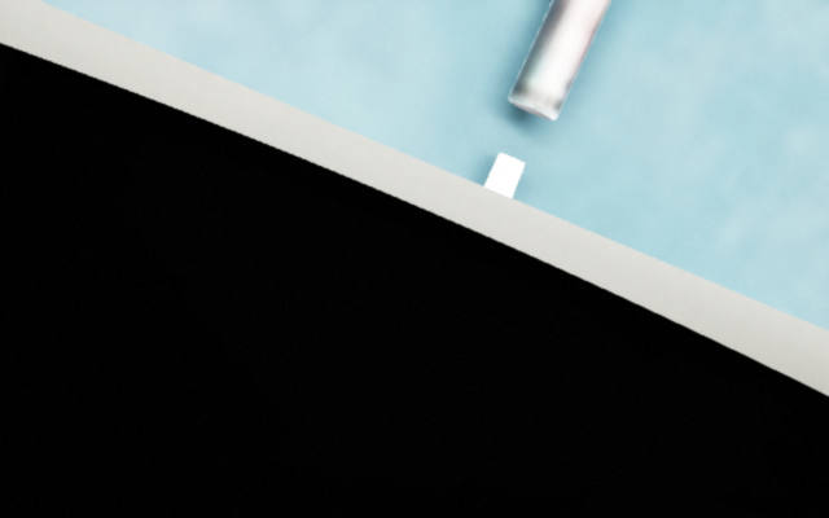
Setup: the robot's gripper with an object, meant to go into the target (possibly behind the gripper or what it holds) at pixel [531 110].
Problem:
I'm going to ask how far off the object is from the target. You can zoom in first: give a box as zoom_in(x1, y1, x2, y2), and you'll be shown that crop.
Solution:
zoom_in(440, 90, 570, 220)
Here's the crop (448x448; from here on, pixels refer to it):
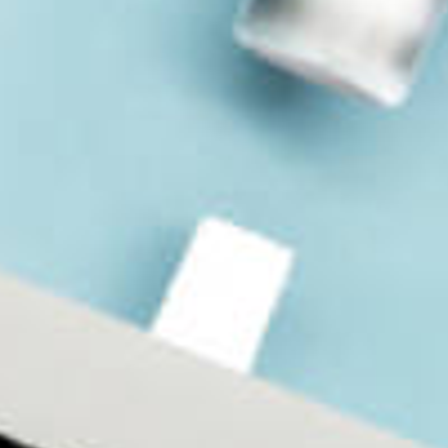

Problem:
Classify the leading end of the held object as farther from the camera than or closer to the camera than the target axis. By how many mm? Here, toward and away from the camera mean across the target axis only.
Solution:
Unclear from this view: probably between 3.0 mm closer and 11.0 mm farther. A closer look or another angle would help.
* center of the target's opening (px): [313, 73]
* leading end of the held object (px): [248, 235]
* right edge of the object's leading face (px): [294, 254]
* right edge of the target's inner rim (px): [384, 104]
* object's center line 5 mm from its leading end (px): [216, 309]
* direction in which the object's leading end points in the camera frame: [0.38, -0.92, -0.09]

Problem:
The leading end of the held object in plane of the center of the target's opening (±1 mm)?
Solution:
no
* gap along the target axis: 10.5 mm
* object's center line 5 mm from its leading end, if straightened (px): [214, 308]
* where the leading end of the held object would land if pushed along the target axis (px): [320, 80]
